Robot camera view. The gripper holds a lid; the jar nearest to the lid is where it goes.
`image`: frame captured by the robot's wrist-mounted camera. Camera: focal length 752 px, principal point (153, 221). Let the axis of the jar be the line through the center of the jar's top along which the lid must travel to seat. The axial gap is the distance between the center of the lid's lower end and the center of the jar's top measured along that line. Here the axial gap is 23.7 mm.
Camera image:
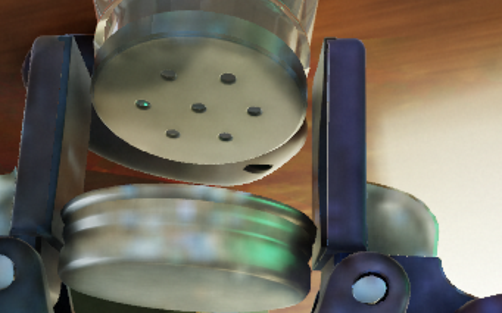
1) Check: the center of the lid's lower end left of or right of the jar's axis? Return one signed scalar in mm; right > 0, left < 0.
-0.4

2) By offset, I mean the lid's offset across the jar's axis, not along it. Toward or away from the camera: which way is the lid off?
Away from the camera

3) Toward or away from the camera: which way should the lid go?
Toward the camera

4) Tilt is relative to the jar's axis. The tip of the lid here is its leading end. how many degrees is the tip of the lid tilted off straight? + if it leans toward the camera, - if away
+11°

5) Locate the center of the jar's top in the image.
(197, 109)

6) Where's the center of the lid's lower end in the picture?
(190, 225)

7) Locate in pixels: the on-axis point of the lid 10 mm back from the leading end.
(187, 279)

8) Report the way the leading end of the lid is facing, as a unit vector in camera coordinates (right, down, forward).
[0.06, -0.96, 0.27]

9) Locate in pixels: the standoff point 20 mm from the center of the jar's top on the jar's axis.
(193, 201)

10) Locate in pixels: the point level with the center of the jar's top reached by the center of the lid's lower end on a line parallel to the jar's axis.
(194, 116)
